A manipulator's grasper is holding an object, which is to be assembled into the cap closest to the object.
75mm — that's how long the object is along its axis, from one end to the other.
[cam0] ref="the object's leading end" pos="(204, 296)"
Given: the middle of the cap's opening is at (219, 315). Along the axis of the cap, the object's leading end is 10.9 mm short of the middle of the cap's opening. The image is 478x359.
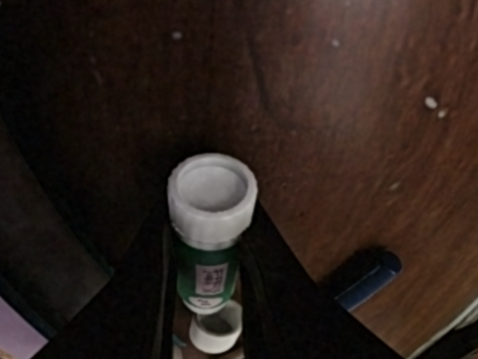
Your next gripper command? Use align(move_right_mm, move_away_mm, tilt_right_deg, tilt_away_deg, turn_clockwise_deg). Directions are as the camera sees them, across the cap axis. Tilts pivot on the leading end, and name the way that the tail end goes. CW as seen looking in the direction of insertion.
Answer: align(7.3, -1.3, 3, 10, 0)
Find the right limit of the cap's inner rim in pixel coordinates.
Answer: (241, 320)
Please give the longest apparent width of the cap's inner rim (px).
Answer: 45 px
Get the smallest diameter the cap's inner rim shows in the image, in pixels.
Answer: 35 px
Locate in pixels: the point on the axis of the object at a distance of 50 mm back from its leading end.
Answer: (209, 237)
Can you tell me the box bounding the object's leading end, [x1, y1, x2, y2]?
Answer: [183, 279, 225, 314]
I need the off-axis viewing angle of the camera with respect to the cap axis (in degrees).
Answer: 26.1°
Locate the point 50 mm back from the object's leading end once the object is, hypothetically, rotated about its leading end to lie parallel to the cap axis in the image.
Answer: (225, 216)
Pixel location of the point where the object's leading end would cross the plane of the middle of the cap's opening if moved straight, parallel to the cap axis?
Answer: (201, 308)
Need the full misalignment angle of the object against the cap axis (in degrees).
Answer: 9.9°
